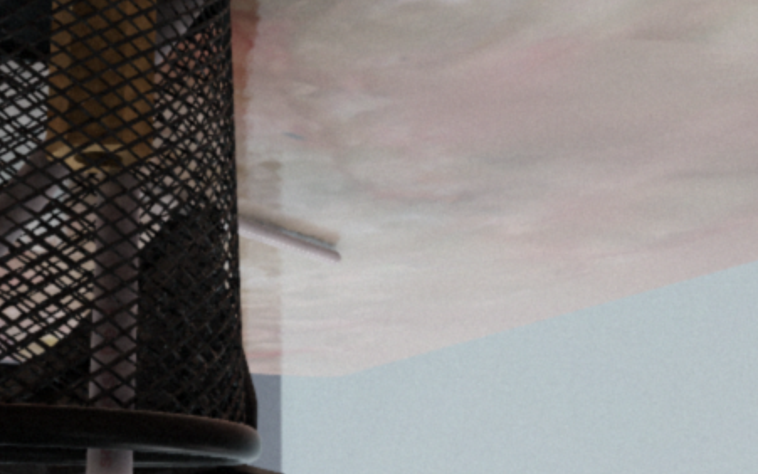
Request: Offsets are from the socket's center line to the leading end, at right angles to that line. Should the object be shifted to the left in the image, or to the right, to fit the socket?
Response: It should be shifted to the left.

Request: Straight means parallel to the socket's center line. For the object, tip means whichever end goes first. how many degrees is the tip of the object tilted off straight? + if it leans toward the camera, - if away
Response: -12°

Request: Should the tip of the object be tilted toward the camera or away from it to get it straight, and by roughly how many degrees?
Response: Toward the camera, 12°

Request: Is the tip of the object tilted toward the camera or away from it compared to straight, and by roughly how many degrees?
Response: Away from the camera, 12°

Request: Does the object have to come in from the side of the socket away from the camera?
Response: Yes
